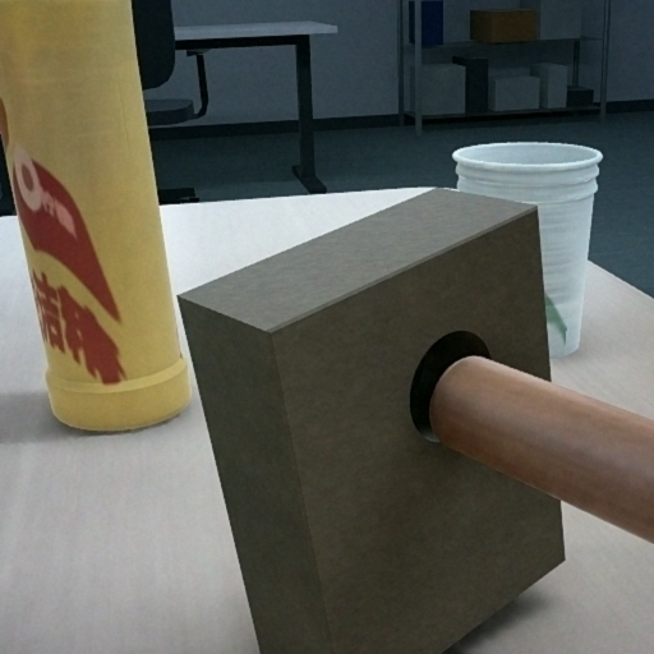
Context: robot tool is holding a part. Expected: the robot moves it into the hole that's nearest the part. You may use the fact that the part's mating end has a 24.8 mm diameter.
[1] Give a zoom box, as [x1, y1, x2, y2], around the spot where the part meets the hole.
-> [340, 220, 650, 530]
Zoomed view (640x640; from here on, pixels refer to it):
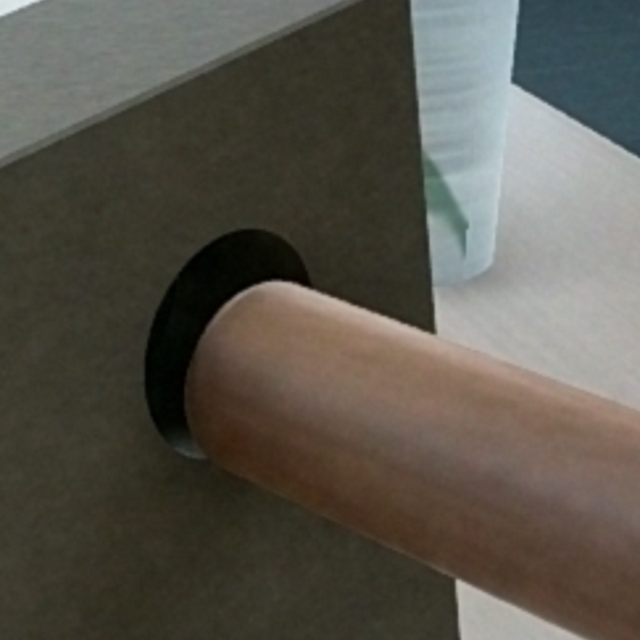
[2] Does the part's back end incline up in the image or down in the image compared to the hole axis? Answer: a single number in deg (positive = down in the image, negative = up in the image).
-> 1
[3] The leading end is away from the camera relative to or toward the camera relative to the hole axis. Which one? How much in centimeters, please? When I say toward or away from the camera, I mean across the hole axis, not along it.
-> Away, 0.3 cm
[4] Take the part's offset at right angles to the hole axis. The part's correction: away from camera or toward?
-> Toward the camera.
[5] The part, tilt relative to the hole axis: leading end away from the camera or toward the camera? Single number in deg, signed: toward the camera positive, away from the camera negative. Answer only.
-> 0
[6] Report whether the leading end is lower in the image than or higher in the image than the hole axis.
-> Lower
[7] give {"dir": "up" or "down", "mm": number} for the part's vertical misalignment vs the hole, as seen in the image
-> {"dir": "down", "mm": 2}
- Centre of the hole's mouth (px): (231, 344)
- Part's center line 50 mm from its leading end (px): (574, 508)
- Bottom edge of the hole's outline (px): (189, 456)
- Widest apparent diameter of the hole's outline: 238 px
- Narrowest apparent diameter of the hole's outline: 157 px
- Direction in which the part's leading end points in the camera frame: [-0.61, -0.24, 0.75]
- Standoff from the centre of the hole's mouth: 0.2 cm
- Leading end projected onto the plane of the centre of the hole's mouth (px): (238, 367)
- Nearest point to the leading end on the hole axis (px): (242, 348)
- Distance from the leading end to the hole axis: 0.4 cm
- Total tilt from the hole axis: 1°
